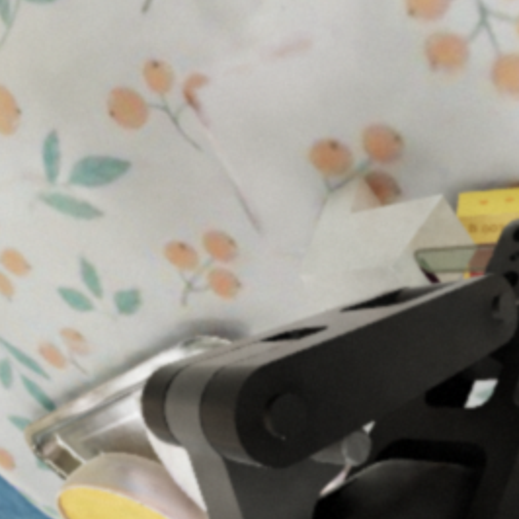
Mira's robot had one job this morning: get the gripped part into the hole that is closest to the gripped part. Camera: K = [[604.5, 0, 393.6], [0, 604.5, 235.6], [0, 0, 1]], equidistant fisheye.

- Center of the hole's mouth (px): (431, 276)
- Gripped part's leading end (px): (417, 262)
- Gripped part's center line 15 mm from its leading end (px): (453, 259)
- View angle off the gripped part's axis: 46°
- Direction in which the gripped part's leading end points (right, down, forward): [-0.68, 0.09, 0.72]
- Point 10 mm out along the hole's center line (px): (454, 274)
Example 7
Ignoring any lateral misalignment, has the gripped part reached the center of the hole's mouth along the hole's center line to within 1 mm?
Yes
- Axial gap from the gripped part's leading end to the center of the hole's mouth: 0 mm
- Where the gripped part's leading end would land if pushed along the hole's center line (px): (416, 262)
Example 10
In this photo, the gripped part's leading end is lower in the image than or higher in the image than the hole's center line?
Higher
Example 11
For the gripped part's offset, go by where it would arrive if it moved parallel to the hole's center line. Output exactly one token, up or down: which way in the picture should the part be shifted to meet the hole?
down
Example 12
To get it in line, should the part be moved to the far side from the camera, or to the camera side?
To the far side from the camera, 6 mm.
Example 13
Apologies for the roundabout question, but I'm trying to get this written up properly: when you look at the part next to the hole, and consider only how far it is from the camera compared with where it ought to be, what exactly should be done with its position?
Move it farther from the camera
